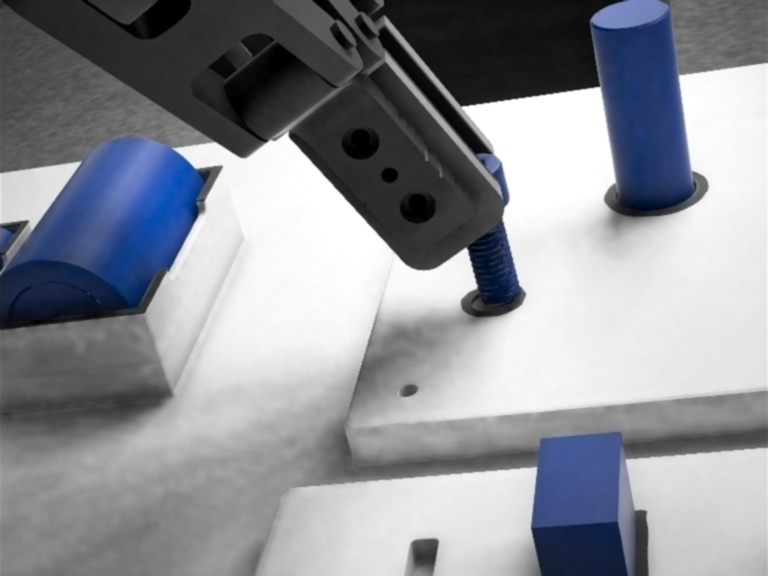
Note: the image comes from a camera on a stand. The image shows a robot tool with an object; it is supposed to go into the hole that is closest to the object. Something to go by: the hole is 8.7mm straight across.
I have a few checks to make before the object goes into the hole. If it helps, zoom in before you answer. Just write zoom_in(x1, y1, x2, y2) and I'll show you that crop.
zoom_in(430, 180, 570, 320)
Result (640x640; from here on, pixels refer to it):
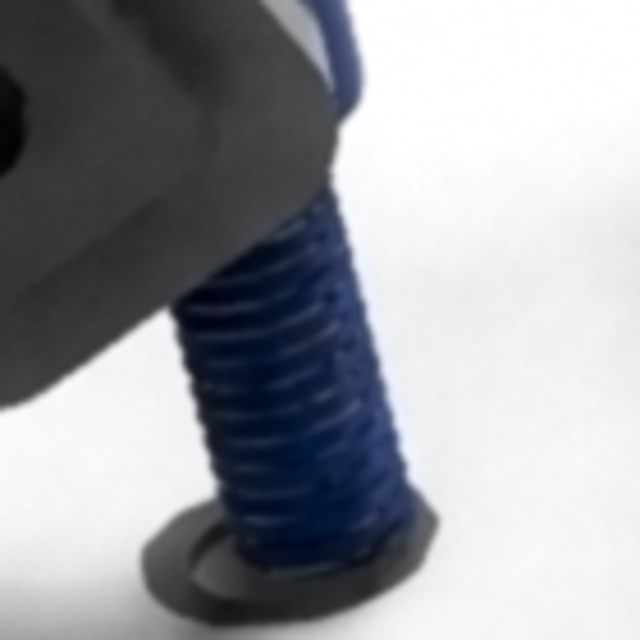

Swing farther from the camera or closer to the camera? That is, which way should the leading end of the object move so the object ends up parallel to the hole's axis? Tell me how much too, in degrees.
1° farther

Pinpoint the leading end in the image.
(325, 533)

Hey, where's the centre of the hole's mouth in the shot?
(289, 546)

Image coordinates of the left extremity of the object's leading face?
(232, 556)

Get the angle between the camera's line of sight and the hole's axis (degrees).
60

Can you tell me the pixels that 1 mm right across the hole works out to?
23.3

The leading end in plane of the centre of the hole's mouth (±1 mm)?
Yes

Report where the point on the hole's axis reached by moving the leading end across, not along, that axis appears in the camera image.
(287, 537)

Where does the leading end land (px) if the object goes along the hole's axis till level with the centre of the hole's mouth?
(327, 542)
